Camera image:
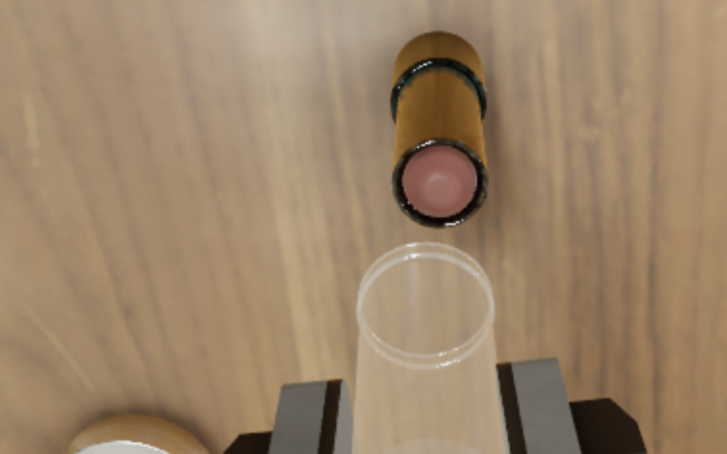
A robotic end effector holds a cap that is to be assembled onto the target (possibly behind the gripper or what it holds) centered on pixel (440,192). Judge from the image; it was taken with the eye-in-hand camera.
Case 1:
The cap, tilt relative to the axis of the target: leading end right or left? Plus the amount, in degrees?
left, 1 degree
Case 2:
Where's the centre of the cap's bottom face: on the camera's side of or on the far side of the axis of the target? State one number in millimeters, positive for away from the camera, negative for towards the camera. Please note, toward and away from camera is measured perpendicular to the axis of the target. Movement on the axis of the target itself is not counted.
4.3
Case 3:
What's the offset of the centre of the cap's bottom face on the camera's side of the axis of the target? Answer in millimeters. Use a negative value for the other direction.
-4.3
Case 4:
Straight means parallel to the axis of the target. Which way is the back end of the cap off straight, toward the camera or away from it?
Away from the camera, by 5°.
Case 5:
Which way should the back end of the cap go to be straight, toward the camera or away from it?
Toward the camera, by 5°.
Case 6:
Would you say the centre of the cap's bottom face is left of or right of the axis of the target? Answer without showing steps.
left
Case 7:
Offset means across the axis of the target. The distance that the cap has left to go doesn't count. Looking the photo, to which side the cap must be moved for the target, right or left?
Right
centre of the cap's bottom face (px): (425, 300)
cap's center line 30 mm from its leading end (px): (429, 441)
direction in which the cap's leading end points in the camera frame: [0.00, -0.52, 0.85]
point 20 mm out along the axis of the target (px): (441, 247)
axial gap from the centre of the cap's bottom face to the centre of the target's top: 27.5 mm
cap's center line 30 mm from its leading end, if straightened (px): (424, 424)
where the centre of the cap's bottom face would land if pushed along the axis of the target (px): (425, 218)
